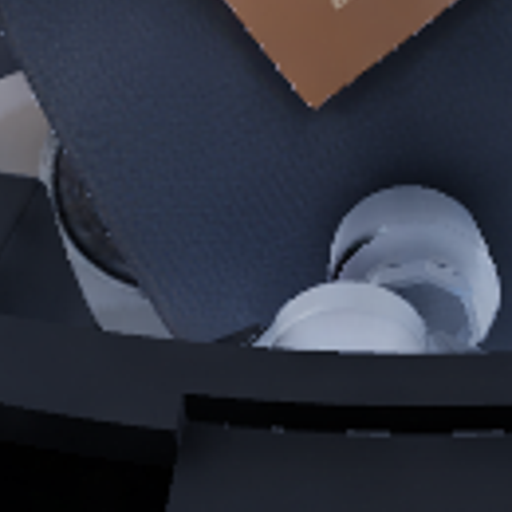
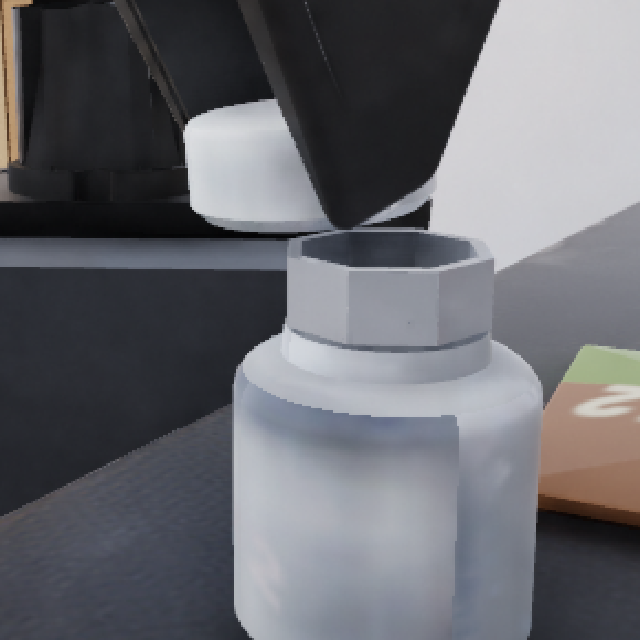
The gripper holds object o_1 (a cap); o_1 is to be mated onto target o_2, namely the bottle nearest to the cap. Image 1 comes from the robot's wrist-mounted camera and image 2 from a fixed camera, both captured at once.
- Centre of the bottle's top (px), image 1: (418, 330)
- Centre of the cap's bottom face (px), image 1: (348, 346)
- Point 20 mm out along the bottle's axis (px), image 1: (427, 381)
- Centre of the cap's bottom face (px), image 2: (312, 207)
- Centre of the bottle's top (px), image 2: (387, 248)
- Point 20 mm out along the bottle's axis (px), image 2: (391, 54)
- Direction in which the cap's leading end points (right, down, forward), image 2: [0.11, 0.97, 0.23]
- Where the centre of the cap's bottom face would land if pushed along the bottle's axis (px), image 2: (312, 230)
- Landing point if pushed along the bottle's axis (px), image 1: (348, 340)
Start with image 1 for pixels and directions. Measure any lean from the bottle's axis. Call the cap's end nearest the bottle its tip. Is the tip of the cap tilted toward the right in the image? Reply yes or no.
yes
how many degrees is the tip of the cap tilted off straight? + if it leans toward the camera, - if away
+4.2°
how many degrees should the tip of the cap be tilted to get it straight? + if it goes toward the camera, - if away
-4.2°
